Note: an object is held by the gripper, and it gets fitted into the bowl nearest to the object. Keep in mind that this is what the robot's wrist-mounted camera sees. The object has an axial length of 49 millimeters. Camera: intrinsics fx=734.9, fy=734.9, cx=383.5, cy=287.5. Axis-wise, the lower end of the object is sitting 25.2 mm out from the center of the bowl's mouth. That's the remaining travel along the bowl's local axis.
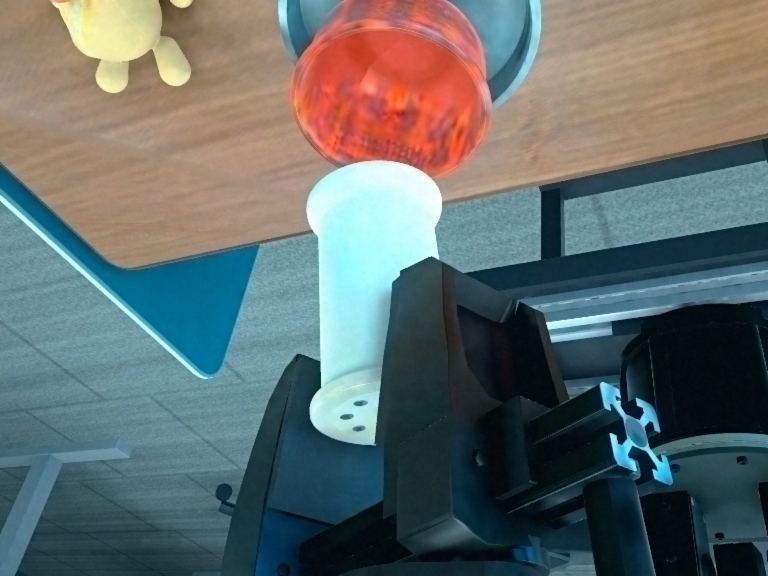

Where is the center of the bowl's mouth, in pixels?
(389, 113)

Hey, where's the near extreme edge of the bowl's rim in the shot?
(404, 33)

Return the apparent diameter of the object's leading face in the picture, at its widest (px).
135 px

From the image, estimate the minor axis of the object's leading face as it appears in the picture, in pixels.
87 px

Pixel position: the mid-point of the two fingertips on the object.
(389, 334)

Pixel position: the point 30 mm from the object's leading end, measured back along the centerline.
(383, 325)

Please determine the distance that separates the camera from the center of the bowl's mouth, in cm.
17.6 cm

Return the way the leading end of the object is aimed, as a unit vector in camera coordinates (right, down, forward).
[-0.07, -0.83, 0.55]

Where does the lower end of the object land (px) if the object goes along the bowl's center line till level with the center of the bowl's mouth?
(389, 130)

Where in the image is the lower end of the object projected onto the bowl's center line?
(373, 189)

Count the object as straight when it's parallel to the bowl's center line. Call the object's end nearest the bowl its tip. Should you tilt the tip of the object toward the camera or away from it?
away

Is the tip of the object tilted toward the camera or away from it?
toward

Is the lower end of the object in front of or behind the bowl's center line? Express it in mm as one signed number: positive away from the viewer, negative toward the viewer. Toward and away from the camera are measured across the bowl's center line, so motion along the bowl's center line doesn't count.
5.3

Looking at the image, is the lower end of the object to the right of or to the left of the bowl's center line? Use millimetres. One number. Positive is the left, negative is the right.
-0.8

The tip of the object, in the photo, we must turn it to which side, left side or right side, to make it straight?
right

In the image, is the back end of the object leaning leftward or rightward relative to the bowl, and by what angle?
Rightward, 12°
